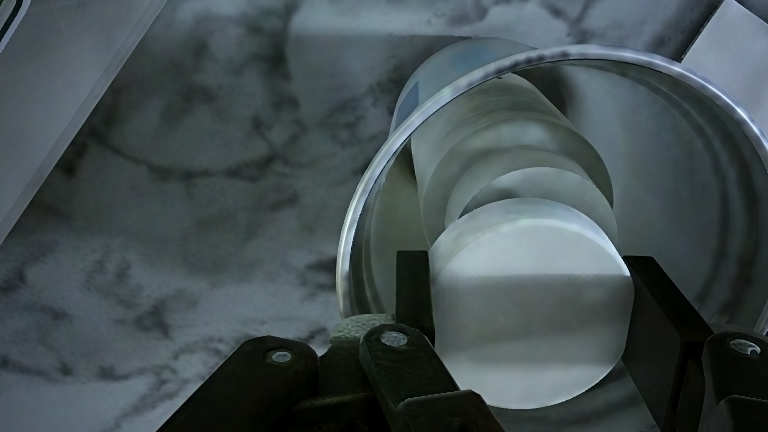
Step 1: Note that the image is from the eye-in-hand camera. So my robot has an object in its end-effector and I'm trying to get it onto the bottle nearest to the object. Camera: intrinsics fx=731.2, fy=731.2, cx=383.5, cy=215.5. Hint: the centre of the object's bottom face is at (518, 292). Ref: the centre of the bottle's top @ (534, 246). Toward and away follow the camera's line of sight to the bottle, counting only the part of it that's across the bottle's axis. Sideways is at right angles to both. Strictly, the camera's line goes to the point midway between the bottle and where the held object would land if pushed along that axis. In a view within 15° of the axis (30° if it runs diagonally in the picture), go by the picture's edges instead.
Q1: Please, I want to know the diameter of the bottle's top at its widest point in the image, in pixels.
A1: 169
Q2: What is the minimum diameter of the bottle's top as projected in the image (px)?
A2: 148
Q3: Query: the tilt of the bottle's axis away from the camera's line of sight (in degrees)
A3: 27
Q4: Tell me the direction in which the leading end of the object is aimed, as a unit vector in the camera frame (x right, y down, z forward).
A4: [0.00, -0.37, 0.93]
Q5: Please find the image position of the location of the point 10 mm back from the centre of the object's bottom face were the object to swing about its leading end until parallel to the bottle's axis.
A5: (526, 314)
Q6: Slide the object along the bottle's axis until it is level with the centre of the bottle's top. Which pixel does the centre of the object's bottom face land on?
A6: (508, 267)
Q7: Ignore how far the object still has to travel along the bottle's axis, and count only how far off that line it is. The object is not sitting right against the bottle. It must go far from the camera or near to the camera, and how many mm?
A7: Near to the camera, by 2.7 mm.
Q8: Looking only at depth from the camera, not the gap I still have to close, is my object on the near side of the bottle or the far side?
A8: It's on the far side.
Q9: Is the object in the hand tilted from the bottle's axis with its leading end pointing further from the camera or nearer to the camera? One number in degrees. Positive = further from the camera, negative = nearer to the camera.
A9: 0
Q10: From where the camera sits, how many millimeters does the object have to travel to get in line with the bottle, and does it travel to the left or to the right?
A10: 7.7 mm, to the right
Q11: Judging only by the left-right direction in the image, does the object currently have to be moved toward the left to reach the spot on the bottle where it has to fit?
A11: No
